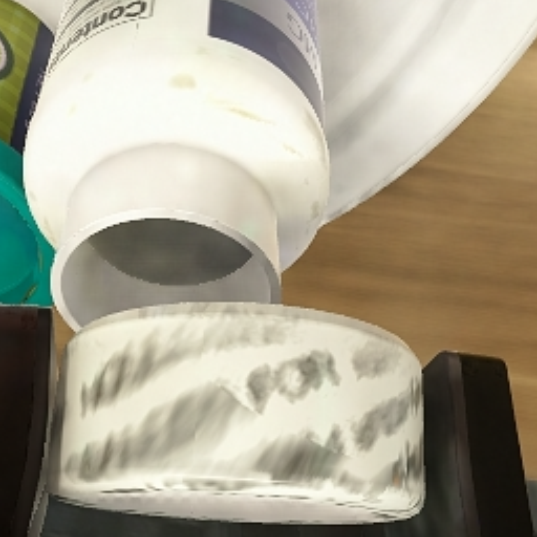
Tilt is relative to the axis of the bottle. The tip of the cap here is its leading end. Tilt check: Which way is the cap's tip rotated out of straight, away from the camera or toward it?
The tip is rotated 22° toward the camera.
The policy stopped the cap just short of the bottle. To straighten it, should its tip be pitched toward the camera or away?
Its tip should be pitched away from the camera.
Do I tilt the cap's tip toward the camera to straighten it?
No.
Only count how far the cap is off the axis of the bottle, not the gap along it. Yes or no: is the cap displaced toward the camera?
Yes
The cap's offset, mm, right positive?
10 mm
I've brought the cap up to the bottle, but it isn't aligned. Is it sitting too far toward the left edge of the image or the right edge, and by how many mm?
The right edge, 10 mm
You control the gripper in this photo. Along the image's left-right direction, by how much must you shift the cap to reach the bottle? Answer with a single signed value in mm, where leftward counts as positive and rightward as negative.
+10 mm
